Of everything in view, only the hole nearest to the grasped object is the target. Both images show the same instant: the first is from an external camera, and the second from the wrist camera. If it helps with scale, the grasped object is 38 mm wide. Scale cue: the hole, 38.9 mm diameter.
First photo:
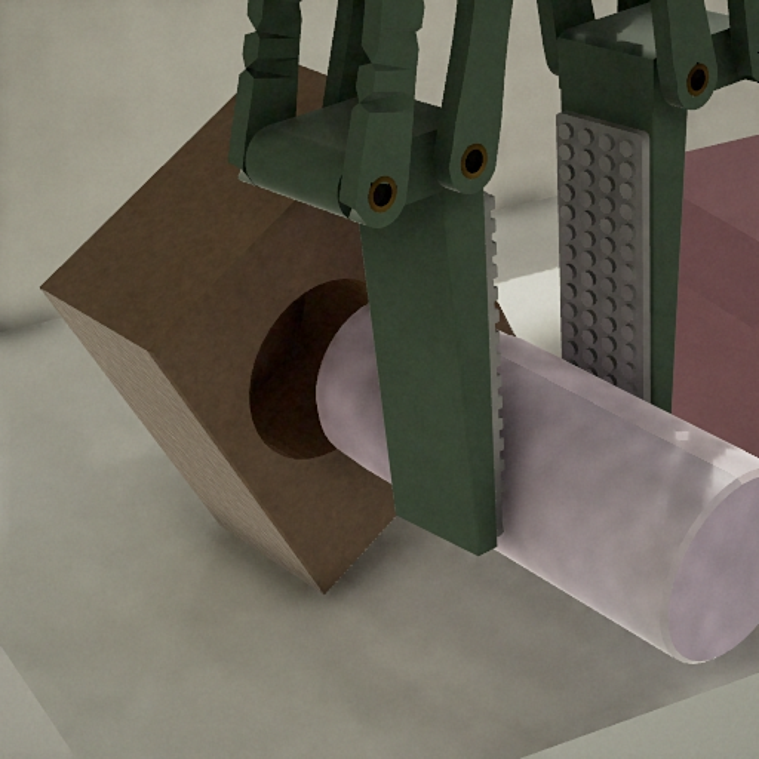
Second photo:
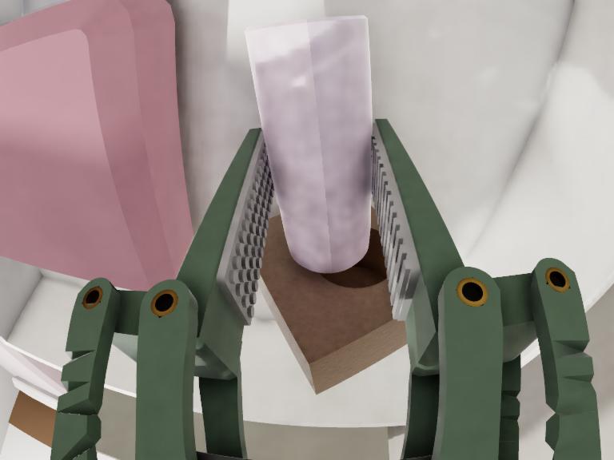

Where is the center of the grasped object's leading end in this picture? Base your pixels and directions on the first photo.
[375, 369]

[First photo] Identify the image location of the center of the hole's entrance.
[325, 370]

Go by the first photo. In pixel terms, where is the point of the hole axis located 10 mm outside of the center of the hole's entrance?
[357, 387]

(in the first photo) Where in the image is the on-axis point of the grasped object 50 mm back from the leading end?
[550, 465]

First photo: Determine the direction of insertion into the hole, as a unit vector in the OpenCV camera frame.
[-0.65, -0.35, 0.67]

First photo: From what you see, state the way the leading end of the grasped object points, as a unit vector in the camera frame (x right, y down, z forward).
[-0.67, -0.37, 0.65]

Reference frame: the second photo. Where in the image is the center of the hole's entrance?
[355, 253]

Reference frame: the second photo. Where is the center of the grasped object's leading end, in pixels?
[329, 247]

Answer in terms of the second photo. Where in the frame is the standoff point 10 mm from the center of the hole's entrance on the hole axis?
[355, 237]

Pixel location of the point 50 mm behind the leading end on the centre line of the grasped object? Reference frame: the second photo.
[319, 146]

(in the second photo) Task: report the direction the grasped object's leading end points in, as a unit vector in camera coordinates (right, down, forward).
[0.11, 0.77, 0.63]

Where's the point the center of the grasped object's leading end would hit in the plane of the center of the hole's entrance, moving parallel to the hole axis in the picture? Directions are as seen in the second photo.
[329, 249]

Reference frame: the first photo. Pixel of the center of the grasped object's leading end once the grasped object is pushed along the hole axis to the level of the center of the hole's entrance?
[370, 366]

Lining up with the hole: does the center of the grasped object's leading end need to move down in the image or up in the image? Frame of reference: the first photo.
down

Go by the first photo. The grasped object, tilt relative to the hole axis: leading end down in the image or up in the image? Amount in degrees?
up, 1°

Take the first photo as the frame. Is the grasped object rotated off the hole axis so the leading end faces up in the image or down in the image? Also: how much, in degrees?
up, 1°

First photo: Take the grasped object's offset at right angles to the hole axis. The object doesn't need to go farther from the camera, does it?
No, it doesn't.

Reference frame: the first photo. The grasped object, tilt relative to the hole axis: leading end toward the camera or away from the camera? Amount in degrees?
toward, 2°
